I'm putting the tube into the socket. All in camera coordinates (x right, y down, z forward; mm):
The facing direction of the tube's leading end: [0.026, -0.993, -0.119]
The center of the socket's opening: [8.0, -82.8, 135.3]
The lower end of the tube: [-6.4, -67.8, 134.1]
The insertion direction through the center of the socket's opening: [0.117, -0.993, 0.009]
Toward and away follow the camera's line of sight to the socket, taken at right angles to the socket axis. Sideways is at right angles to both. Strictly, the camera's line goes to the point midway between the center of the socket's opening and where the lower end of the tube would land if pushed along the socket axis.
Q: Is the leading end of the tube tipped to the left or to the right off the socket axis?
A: Left
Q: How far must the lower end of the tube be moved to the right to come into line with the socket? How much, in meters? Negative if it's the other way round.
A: 0.0125
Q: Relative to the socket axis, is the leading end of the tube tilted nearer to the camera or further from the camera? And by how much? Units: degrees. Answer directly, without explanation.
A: Nearer, 7°
